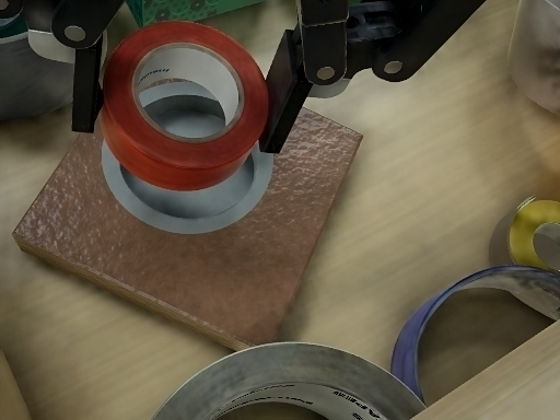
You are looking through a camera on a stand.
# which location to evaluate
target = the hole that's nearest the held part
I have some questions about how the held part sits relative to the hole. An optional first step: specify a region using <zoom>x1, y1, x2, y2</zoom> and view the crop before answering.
<zoom>0, 0, 320, 320</zoom>
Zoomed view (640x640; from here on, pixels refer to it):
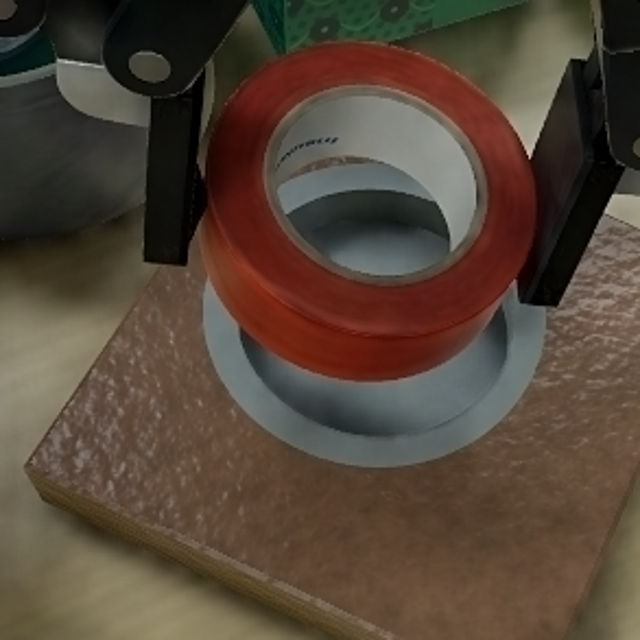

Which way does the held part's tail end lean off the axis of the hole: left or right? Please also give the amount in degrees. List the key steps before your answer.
Lower end at [359, 238]
10 mm back along its center line: [369, 210]
If it were straight, that would be at [361, 207]
The difference has a component of 7.9 px right
At about 6.13 px/mm, that's 7.9 / 6.13 = 1.3 mm
Its tail end leans asin(1.3 / 10) = 7° that way, so its lower end points left
Answer: Right, 7 degrees

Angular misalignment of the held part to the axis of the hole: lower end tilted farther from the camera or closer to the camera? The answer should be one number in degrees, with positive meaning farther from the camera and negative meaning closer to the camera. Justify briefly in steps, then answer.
If it were straight, the held part would be seen about 31° from end-on
It's seen about 29° from end-on
Its tail end leans 31 - 29 = 2° closer to the camera, so its lower end points farther from the camera
Answer: +2

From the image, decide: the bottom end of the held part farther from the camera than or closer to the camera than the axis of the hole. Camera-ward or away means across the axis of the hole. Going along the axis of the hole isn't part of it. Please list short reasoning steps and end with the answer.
Lower end at [359, 238], hole at [379, 307]
Gap along the axis ≈ 31.4 mm
Pushed straight in, it lands at [354, 321]
Its miss has a component of 16.2 px closer to the camera
Scale that way ≈ 4.54 px/mm
Offset = 16.2 / 4.54 = 3.6 mm
Answer: Closer

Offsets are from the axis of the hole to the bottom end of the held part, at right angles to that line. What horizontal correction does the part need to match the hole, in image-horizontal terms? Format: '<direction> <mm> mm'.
right 4.5 mm
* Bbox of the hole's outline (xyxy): [236, 189, 514, 436]
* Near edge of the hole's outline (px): [369, 436]
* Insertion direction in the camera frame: [-0.18, 0.38, 0.91]
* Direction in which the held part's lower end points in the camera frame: [-0.30, 0.34, 0.89]
